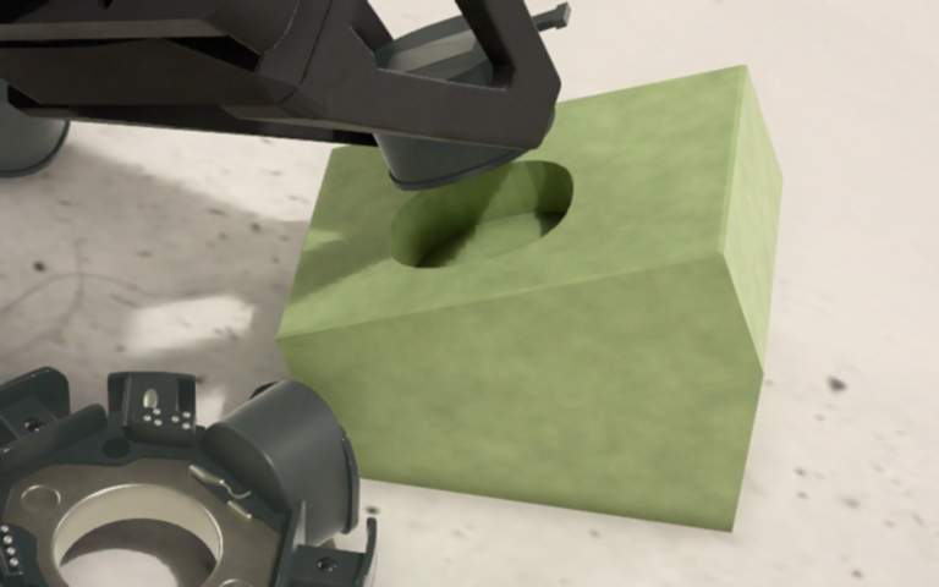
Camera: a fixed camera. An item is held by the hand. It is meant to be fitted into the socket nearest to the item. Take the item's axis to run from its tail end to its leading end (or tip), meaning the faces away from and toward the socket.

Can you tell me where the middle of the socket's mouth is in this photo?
[480, 213]

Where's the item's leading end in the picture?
[473, 145]

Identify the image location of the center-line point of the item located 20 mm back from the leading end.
[431, 54]

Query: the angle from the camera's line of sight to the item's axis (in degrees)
67.1°

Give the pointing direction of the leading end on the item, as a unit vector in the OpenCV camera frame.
[0.39, 0.82, 0.43]

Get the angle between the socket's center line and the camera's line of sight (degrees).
59.1°

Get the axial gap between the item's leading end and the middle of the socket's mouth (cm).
1.29 cm

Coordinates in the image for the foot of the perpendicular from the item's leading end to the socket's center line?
[459, 158]

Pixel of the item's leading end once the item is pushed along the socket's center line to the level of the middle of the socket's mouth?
[494, 200]

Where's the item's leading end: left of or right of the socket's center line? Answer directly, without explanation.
Right

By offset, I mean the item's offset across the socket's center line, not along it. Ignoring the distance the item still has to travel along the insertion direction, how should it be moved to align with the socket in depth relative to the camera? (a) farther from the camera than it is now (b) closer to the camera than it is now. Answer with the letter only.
b

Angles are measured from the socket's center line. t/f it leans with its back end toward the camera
false

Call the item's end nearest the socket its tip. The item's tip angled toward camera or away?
toward

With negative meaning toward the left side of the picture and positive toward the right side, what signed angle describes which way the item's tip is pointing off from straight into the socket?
+3.8°

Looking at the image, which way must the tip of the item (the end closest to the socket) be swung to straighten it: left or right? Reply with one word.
left
